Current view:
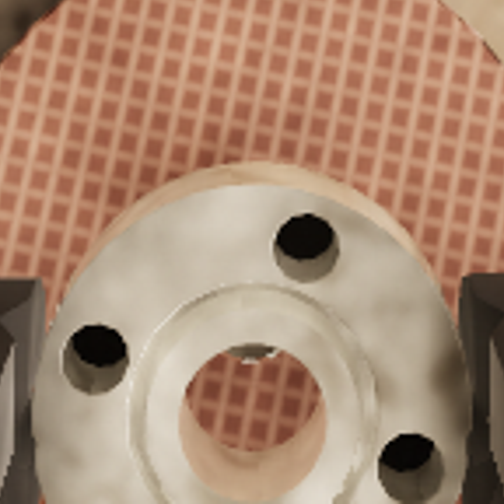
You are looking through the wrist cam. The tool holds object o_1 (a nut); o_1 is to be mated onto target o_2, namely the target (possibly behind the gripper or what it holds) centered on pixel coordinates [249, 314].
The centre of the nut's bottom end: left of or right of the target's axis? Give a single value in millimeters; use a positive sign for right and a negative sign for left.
0.3

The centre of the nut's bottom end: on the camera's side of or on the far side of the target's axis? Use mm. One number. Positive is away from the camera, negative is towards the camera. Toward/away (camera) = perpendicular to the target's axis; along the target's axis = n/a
-4.0

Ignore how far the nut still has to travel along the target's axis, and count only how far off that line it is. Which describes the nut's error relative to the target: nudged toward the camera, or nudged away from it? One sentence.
It's nudged toward the camera.

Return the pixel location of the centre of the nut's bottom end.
(253, 377)

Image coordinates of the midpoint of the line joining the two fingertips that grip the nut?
(252, 363)

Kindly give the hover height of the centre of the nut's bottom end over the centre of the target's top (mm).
20.6 mm

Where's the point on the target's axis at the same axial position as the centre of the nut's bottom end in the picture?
(249, 436)

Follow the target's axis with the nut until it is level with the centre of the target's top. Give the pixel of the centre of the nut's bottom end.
(253, 266)
